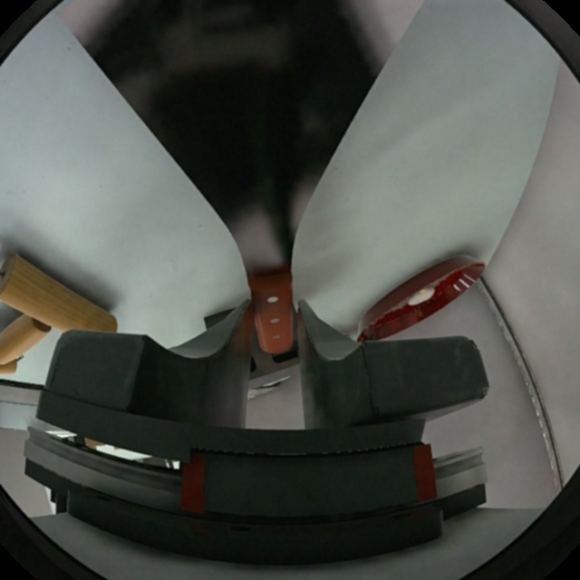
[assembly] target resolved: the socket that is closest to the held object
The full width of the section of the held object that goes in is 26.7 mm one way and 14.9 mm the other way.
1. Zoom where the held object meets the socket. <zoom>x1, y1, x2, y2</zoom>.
<zoom>220, 280, 330, 390</zoom>
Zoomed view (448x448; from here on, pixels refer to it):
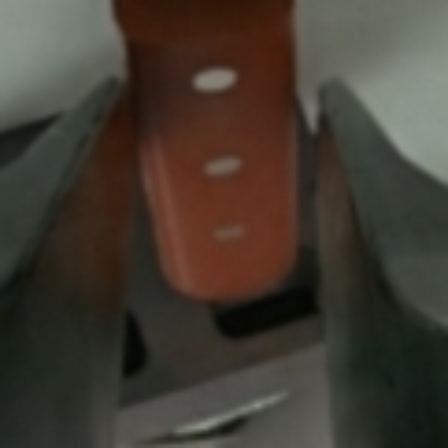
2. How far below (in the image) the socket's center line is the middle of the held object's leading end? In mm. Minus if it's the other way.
-0.3
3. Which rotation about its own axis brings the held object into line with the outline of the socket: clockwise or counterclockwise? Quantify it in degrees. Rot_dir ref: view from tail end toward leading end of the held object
Counterclockwise, 9°
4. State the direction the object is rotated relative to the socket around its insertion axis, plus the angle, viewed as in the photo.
clockwise, 9°
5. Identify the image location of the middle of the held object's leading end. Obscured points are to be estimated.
[229, 263]
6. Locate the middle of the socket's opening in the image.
[270, 292]
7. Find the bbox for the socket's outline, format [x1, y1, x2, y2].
[204, 245, 334, 340]
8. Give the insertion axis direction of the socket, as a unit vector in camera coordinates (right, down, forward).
[-0.02, 0.47, 0.88]
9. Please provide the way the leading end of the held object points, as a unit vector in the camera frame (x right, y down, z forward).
[-0.02, 0.48, 0.88]
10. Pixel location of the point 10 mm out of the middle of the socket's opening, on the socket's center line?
[270, 280]
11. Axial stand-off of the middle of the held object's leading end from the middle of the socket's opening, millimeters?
Unclear when looking along the axis: about 14 to 40 mm. A look from the side would help.
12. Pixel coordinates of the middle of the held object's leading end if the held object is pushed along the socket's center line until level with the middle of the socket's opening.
[231, 290]
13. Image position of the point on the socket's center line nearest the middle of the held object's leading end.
[270, 265]
